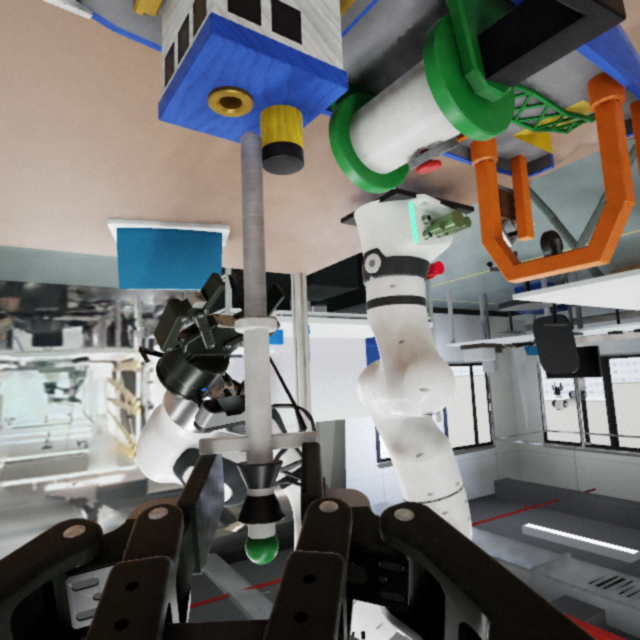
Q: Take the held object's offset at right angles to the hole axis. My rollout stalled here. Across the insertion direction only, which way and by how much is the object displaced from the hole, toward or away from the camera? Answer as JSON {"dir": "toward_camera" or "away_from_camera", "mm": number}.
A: {"dir": "away_from_camera", "mm": 3.4}
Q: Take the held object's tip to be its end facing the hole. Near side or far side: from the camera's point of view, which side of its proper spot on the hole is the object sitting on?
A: Far side
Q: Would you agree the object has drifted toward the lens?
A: No
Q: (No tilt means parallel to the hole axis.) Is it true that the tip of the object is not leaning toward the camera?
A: Yes
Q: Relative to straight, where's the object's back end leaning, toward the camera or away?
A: It's leaning toward the camera.
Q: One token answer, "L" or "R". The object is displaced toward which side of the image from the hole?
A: R
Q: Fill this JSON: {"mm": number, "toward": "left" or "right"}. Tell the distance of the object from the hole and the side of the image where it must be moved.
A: {"mm": 7.3, "toward": "left"}
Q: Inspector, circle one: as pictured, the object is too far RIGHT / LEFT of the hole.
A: Right
